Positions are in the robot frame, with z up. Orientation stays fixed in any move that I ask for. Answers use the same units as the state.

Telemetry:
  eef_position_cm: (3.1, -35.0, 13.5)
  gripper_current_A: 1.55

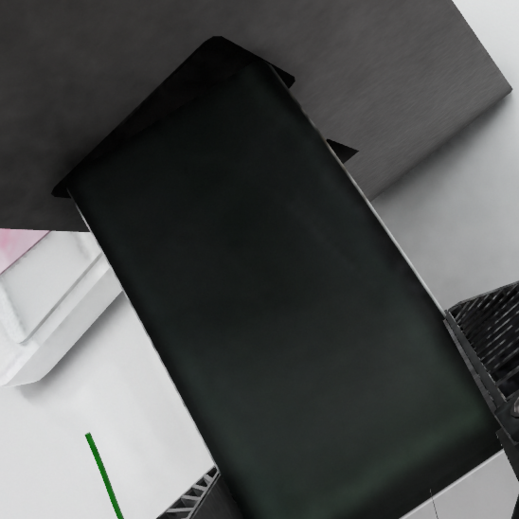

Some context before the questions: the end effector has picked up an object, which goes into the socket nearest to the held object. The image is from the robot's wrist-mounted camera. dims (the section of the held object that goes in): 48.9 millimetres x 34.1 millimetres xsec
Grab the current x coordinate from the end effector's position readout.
3.1
